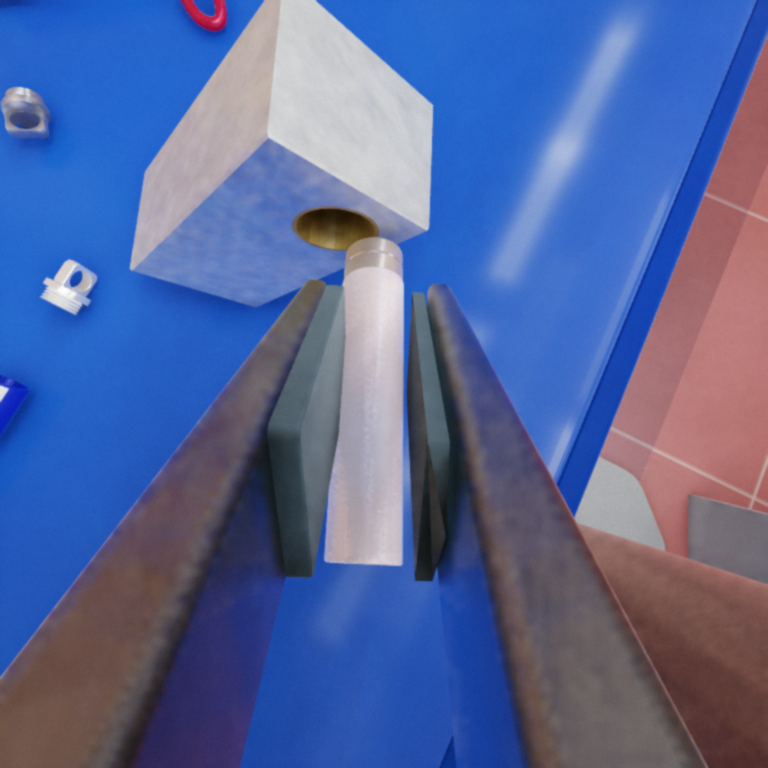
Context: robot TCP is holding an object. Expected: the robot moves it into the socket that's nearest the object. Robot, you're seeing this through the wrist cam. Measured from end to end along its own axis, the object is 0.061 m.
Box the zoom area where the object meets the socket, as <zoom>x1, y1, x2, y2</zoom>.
<zoom>180, 170, 540, 530</zoom>
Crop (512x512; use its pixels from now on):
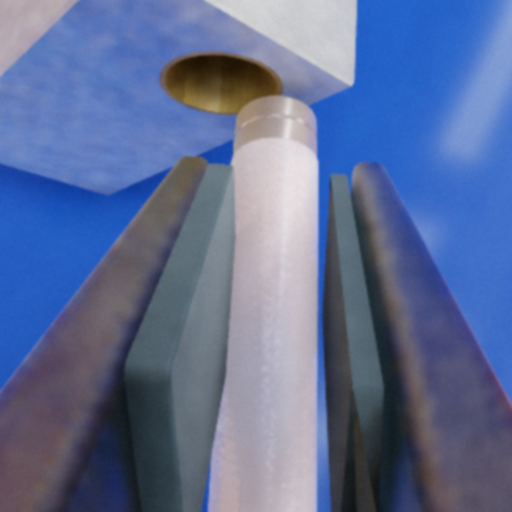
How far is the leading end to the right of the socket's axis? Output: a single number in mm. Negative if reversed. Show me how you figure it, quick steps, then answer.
Leading end at (276, 115), socket at (221, 86)
Gap along the axis ≈ 2.7 mm
Pushed straight in, it lands at (277, 99)
Its miss has a component of 56.8 px to the right
Scale that way ≈ 6.81 px/mm
Offset = 56.8 / 6.81 = 8.3 mm
=> 8.3
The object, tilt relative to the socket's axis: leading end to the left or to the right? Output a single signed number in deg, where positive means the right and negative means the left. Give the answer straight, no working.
1
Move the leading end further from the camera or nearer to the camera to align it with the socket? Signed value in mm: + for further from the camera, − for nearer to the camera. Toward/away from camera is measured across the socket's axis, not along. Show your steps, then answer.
Leading end at (276, 115), socket at (221, 86)
Gap along the axis ≈ 2.7 mm
Pushed straight in, it lands at (277, 99)
Its miss has a component of 7.6 px further from the camera
Scale that way ≈ 3.37 px/mm
Offset = 7.6 / 3.37 = 2.3 mm
=> -2.3
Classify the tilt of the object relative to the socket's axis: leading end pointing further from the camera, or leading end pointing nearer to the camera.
Further
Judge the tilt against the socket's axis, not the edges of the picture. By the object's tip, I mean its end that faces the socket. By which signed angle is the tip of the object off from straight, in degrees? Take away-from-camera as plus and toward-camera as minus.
+13°
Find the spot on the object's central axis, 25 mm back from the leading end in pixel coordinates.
(266, 266)
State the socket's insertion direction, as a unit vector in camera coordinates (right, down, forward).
[0.05, -0.98, 0.17]
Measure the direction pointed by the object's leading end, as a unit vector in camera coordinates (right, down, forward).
[0.04, -0.92, 0.39]
